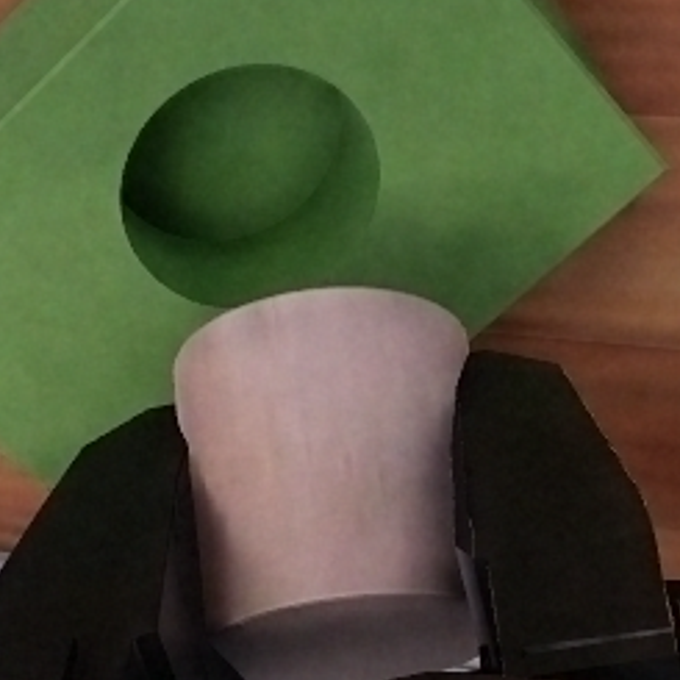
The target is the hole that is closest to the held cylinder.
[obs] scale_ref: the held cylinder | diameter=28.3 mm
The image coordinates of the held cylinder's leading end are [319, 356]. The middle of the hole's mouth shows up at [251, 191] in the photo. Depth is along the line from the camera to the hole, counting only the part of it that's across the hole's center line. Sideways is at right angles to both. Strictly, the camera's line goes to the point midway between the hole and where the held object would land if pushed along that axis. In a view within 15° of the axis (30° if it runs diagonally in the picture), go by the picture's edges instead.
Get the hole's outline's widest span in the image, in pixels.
266 px
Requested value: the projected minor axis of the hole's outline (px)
237 px
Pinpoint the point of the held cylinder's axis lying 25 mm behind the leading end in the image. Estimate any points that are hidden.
[347, 602]
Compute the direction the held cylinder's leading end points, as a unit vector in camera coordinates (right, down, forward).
[-0.08, -0.92, 0.38]
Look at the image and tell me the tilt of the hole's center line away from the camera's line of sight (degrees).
28°
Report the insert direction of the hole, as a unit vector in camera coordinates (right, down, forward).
[-0.20, -0.56, 0.80]
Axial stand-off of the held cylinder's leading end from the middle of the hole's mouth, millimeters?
32 mm
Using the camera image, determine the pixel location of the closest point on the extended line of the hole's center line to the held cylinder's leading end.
[319, 333]
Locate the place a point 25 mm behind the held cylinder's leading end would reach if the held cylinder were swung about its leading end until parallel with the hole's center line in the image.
[389, 503]
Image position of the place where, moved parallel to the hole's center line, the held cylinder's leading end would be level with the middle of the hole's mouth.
[252, 213]
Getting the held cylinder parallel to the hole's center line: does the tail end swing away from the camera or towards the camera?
Towards
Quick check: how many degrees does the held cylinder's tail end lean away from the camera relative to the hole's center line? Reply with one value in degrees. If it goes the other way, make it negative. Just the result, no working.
29
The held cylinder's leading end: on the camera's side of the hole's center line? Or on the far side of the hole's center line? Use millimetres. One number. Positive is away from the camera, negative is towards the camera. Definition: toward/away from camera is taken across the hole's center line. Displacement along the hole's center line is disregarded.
2
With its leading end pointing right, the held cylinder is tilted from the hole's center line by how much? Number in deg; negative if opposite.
17
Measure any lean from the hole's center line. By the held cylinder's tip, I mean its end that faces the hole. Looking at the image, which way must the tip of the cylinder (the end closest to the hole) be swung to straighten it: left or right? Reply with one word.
left
